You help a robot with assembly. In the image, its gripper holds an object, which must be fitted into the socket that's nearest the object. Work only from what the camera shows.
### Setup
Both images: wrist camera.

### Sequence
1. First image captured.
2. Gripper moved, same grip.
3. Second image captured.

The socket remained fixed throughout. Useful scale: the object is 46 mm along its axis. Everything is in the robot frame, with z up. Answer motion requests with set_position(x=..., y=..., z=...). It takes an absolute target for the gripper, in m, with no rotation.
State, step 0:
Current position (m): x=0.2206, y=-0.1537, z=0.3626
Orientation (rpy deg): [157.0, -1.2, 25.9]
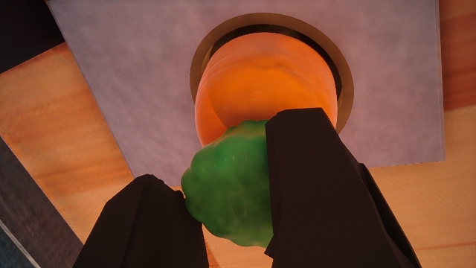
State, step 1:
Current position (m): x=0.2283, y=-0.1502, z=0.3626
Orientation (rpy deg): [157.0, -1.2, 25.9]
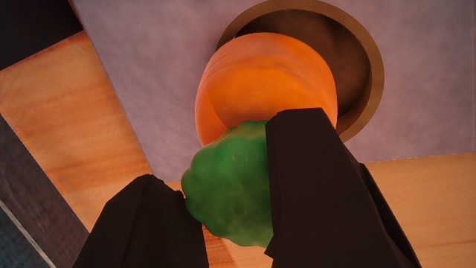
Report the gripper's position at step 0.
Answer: x=0.2206, y=-0.1537, z=0.3626
